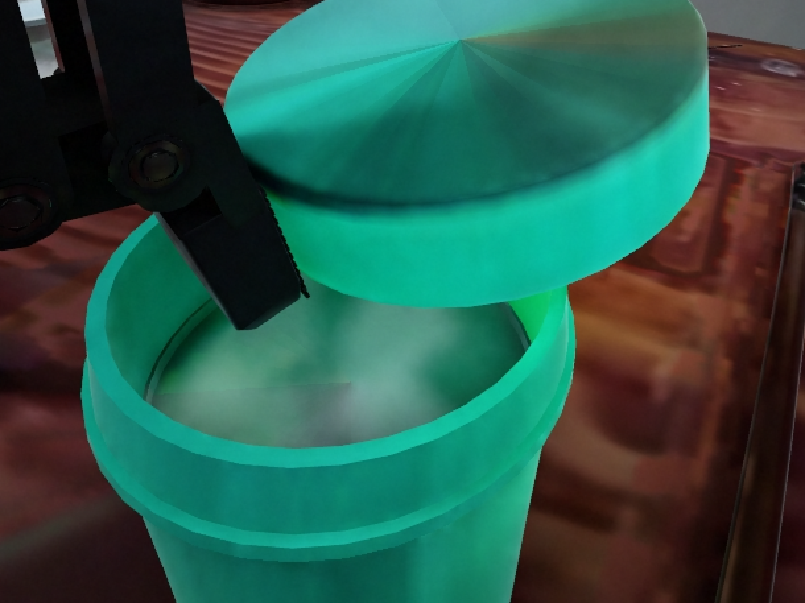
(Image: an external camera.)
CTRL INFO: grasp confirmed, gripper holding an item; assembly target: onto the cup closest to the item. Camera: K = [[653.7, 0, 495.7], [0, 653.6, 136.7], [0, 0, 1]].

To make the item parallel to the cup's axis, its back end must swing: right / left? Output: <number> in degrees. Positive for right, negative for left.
13

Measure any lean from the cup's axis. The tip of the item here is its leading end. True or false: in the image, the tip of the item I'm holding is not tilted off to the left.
True

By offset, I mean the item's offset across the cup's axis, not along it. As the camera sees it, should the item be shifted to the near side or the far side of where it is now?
the near side

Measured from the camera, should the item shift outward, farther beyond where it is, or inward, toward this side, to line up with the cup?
Inward
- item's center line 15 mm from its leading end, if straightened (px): (483, 36)
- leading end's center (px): (478, 131)

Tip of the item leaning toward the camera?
No

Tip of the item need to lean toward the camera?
Yes
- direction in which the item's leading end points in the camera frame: [0.14, 0.80, 0.58]
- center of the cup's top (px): (343, 260)
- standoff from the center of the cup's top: 10.5 mm
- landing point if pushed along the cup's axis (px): (475, 190)
